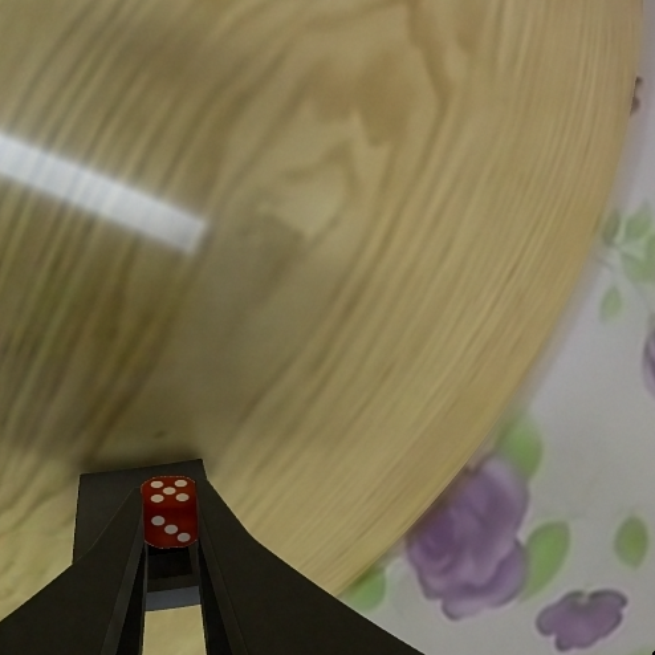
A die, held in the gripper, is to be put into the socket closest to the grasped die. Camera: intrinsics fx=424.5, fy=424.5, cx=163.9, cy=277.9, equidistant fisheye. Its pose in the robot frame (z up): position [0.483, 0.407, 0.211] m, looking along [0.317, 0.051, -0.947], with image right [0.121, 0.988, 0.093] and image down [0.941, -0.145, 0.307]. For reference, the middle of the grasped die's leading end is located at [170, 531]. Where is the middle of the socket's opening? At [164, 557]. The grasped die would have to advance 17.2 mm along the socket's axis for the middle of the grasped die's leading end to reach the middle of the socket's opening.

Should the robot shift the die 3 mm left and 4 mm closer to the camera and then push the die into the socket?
No. That move goes the wrong way. Tilt the die's rear end 7 degrees left and 10 degrees closer to the camera, pivoting on its leading end. Roll it 3 degrees counterclockwise, as seen from its rear end. Move the die 3 mm left and 4 mm farther from the camera. Then push it straight in.
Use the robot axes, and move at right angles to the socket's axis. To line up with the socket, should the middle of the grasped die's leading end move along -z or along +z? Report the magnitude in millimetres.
3 mm -z
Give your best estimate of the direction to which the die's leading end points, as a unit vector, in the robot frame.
[0.98, -0.11, 0.18]
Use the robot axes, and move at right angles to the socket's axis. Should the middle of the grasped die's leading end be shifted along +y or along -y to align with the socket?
-y
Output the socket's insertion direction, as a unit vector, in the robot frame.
[1.00, 0.00, 0.00]
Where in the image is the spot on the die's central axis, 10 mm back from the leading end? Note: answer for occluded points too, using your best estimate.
[169, 502]
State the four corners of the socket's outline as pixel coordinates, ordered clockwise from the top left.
[138, 542], [186, 535], [192, 573], [141, 580]
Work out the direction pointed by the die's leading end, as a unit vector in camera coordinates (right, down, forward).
[0.03, 0.99, 0.14]
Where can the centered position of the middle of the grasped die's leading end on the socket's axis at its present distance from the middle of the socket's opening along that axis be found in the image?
[156, 523]
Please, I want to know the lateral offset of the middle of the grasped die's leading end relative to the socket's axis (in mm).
5
